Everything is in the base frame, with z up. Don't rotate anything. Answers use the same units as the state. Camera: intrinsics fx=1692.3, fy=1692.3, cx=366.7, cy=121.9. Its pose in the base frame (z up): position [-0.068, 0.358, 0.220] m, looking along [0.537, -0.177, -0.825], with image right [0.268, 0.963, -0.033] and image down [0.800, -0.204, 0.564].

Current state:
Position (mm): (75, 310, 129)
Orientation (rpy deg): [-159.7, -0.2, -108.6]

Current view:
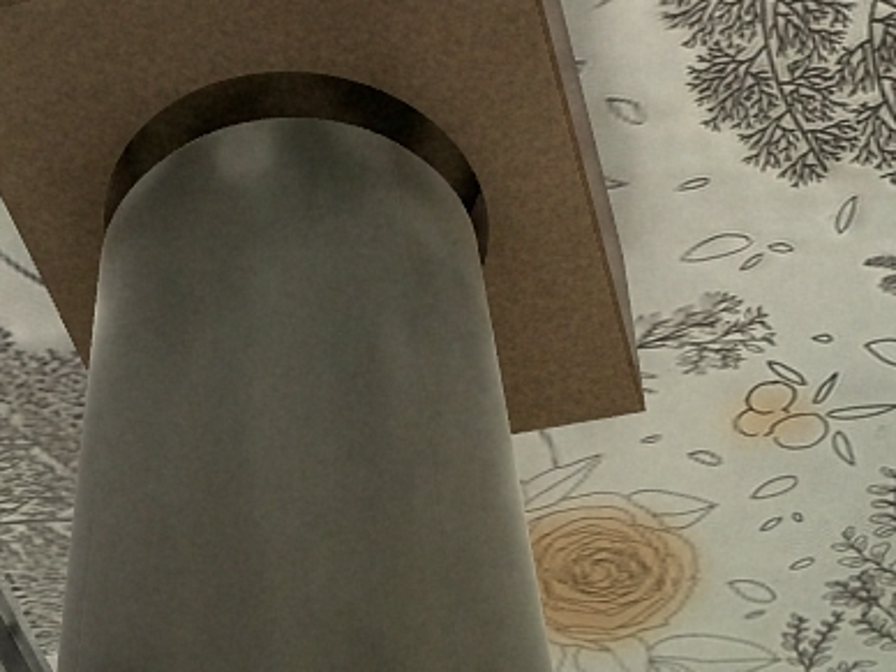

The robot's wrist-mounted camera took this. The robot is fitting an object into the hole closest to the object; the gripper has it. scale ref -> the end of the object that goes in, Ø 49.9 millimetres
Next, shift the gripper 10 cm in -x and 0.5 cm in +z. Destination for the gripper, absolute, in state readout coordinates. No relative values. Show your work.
Now at (75, 310, 129)
Move by (-100, 0, 5)
x: 75 - 100 = -25
y: 310 + 0 = 310
z: 129 + 5 = 134
Answer: (-25, 310, 134)
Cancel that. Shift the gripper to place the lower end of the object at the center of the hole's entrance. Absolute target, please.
(76, 310, 122)
